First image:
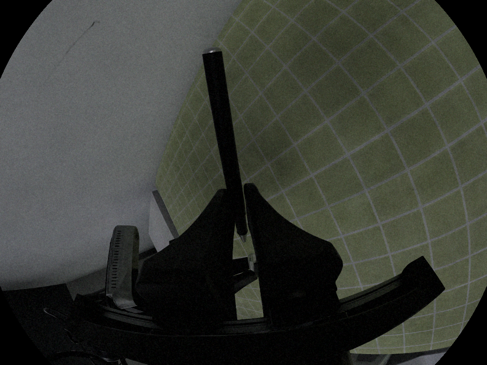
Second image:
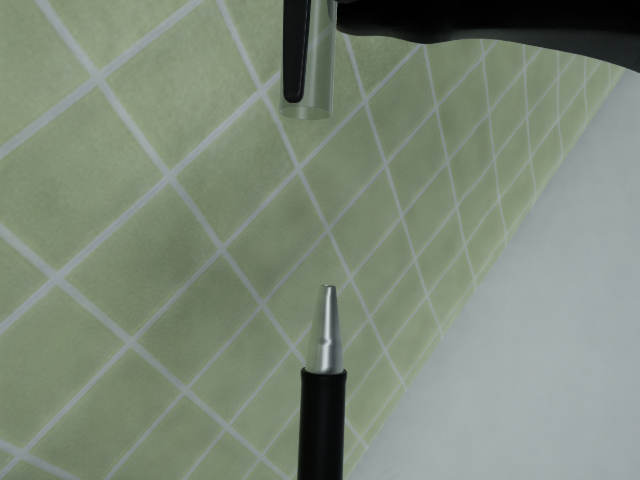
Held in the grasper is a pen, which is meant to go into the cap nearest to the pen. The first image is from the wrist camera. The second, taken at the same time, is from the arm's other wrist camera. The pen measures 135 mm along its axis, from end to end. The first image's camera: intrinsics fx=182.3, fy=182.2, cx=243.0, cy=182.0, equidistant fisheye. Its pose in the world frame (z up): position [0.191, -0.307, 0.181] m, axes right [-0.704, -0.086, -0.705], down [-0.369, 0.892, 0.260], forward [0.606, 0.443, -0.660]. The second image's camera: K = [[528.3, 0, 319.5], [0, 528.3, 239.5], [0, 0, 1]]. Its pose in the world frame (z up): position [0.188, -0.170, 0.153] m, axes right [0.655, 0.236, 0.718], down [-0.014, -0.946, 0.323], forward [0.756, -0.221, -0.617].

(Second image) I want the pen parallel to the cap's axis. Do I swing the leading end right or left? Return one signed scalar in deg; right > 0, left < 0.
0
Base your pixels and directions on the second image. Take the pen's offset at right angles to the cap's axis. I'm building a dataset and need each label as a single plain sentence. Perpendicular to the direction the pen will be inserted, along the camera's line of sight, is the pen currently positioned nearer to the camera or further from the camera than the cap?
It is positioned further from the camera.
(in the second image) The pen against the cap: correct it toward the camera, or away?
toward the camera
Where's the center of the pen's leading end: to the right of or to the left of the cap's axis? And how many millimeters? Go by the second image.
5 mm right
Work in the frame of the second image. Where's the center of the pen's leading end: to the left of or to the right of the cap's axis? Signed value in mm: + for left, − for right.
-5
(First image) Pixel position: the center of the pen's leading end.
(244, 241)
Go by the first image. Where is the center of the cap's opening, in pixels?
(252, 257)
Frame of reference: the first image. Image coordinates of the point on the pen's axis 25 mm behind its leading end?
(241, 223)
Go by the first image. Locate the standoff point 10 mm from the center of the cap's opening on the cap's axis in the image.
(252, 252)
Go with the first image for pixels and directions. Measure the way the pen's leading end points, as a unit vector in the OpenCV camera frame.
[0.10, 0.75, 0.66]
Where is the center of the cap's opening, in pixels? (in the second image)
(305, 113)
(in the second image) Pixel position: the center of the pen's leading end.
(327, 285)
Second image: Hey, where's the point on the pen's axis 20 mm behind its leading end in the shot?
(322, 395)
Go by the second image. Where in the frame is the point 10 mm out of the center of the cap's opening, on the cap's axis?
(302, 168)
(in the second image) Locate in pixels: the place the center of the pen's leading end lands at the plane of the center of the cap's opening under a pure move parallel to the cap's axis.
(334, 116)
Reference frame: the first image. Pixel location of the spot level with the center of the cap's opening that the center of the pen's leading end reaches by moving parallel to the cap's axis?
(247, 256)
